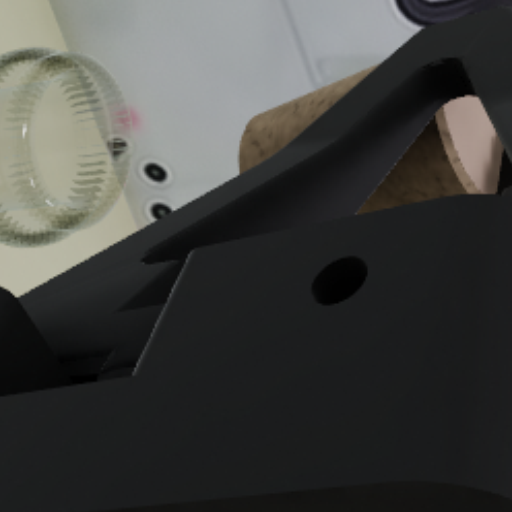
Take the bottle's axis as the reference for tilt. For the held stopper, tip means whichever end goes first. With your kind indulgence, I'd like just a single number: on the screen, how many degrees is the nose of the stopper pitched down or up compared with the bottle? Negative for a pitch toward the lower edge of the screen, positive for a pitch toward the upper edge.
-7°

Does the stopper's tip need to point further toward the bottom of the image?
No

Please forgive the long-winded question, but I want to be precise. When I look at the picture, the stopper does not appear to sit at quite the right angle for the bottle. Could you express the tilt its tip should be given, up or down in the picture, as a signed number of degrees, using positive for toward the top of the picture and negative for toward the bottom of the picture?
+7°

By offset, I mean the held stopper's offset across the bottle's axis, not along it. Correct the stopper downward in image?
No

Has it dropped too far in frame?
Yes
